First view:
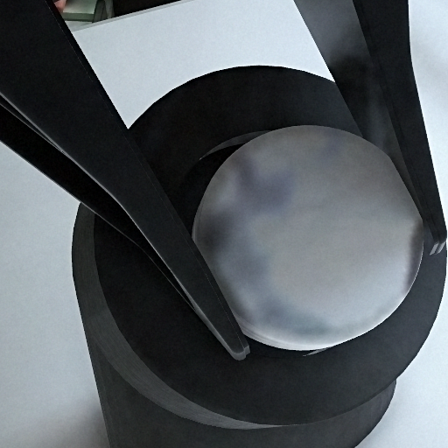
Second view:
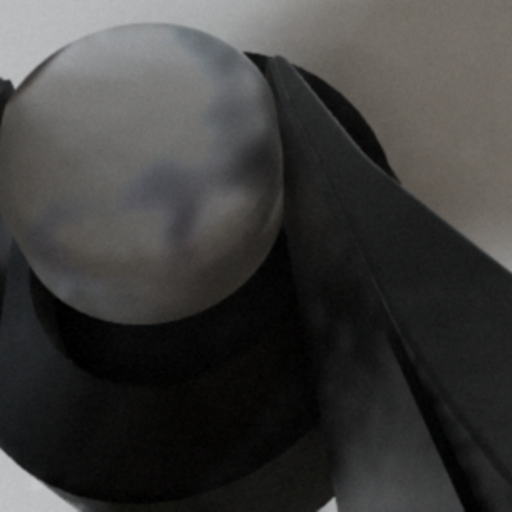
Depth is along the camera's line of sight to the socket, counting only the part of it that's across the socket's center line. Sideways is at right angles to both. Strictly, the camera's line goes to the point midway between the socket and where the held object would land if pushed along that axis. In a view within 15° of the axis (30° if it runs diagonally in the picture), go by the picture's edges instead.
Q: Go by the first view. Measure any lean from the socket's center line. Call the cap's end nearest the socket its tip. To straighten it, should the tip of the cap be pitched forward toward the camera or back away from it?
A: The tip should be pitched forward toward the camera.
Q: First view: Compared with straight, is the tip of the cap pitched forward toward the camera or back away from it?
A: The tip is pitched back away from the camera.
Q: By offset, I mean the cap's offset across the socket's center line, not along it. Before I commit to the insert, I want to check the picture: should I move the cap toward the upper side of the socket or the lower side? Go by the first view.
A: Move it toward the upper side in the picture.
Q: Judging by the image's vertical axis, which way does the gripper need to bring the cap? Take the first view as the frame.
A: Up
